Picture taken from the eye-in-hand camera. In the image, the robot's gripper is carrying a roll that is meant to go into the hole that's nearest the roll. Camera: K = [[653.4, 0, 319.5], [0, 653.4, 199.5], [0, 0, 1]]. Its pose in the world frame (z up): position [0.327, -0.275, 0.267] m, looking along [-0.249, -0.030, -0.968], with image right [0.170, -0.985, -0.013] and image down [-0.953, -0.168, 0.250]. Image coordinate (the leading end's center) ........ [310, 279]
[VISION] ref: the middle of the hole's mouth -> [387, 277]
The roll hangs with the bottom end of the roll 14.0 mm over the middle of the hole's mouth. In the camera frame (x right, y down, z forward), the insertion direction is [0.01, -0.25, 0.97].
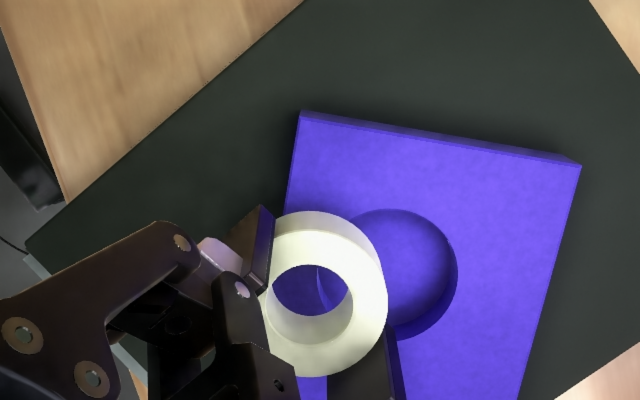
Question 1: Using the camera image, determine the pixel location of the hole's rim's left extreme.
[316, 282]

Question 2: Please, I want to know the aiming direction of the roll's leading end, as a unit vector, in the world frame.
[0.00, 0.01, -1.00]

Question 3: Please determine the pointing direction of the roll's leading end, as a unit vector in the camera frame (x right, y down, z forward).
[0.01, -0.25, 0.97]

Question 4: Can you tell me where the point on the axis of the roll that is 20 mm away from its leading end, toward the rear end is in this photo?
[308, 306]

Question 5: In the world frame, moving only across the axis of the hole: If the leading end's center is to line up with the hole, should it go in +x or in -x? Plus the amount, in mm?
0 mm

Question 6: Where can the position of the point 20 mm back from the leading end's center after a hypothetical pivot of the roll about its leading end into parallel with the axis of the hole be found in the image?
[308, 306]

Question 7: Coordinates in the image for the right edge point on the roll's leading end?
[382, 273]

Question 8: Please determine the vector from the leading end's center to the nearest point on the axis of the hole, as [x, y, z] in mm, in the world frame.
[-0.3, -25.1, 0.0]

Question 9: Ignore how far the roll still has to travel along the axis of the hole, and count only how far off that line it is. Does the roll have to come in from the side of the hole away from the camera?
No

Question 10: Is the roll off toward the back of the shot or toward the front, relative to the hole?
Toward the front

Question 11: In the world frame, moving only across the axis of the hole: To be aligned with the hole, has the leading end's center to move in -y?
Yes

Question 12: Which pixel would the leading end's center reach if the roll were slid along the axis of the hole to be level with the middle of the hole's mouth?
[311, 263]

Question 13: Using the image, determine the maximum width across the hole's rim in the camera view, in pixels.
142 px

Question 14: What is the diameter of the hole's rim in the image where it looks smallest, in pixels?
132 px
